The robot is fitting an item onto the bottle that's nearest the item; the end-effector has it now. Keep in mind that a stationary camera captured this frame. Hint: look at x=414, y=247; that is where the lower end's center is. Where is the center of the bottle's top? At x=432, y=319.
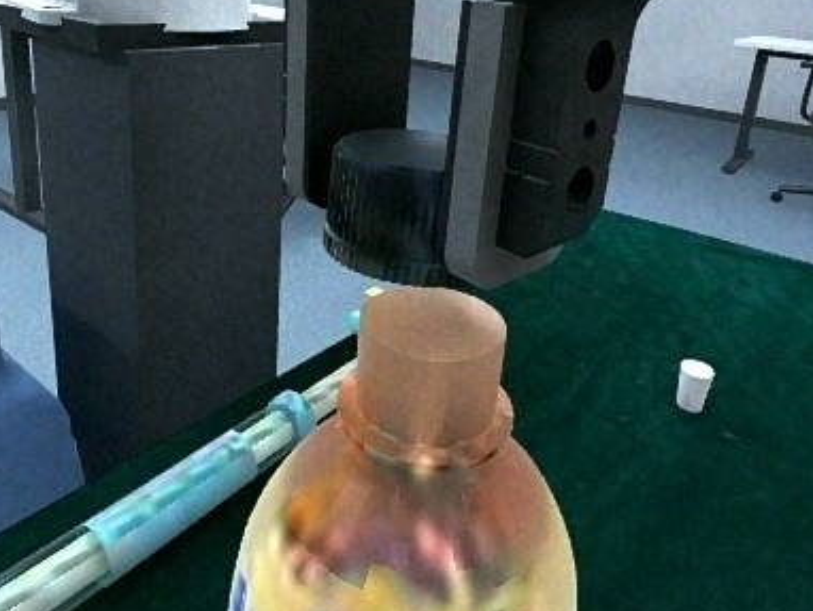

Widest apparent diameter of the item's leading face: 184 px
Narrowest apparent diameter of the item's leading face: 68 px
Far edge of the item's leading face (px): x=418, y=218
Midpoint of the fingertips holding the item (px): x=418, y=187
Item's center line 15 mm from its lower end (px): x=424, y=159
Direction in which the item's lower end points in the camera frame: [-0.10, 0.96, 0.25]
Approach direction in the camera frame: [-0.08, 0.96, 0.28]
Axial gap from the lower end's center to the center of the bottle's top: 12.0 mm
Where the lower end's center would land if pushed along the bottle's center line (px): x=408, y=313
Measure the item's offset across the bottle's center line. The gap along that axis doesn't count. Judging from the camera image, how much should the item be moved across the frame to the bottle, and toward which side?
4.2 mm toward the right
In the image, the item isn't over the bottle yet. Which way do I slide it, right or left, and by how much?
Right, 4.2 mm
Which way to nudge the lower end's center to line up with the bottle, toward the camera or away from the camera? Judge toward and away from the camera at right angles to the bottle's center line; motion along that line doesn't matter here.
Toward
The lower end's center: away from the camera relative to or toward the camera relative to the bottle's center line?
Away
